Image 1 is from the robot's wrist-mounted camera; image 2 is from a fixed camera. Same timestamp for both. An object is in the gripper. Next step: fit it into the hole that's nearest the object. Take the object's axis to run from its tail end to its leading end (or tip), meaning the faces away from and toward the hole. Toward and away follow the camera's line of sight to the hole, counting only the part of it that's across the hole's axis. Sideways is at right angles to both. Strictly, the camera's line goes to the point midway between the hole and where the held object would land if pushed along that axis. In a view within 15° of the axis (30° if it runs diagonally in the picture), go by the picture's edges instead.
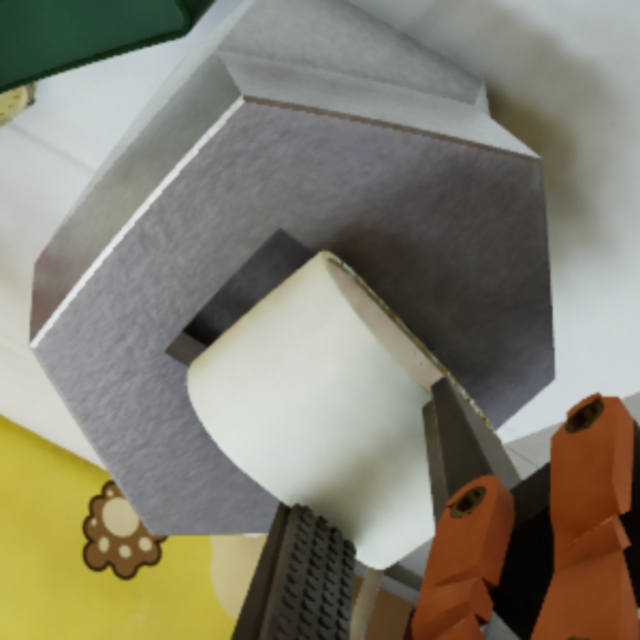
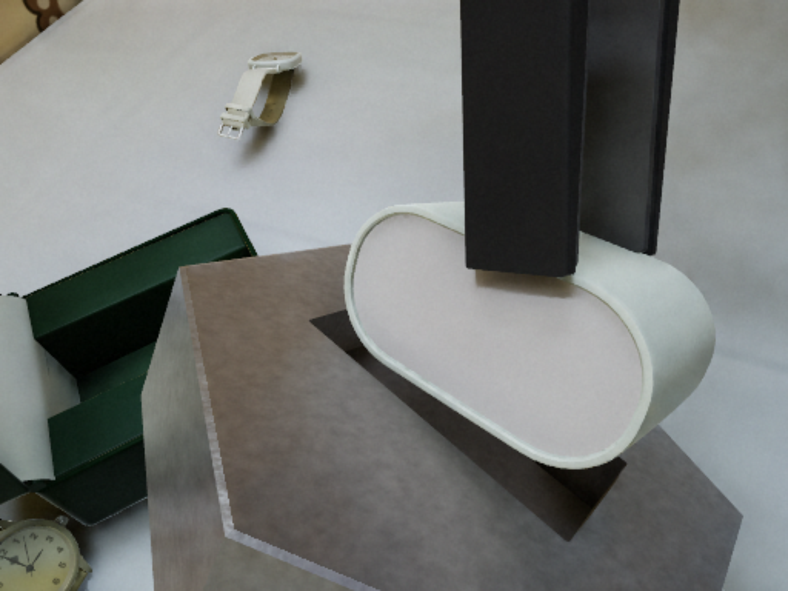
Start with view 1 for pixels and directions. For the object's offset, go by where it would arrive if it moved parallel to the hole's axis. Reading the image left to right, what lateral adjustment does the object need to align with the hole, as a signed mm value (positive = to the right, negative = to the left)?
-3 mm
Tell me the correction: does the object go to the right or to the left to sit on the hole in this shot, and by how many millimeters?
To the left, 3 millimeters
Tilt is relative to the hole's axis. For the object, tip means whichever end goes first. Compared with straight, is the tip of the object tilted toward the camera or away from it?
The tip is tilted 10° away from the camera.
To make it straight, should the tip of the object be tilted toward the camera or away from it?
The tip should be tilted 10° toward the camera.
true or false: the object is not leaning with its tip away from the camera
false
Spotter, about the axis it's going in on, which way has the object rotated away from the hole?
Clockwise
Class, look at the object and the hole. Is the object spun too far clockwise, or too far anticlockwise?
clockwise
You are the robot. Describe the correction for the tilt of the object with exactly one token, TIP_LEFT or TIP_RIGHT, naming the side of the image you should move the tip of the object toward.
TIP_LEFT
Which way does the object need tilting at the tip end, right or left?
Left
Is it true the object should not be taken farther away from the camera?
Yes
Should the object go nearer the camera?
Yes
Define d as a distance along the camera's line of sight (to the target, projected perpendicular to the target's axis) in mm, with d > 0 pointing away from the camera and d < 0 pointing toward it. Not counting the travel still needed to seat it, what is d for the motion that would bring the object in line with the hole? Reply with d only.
-3
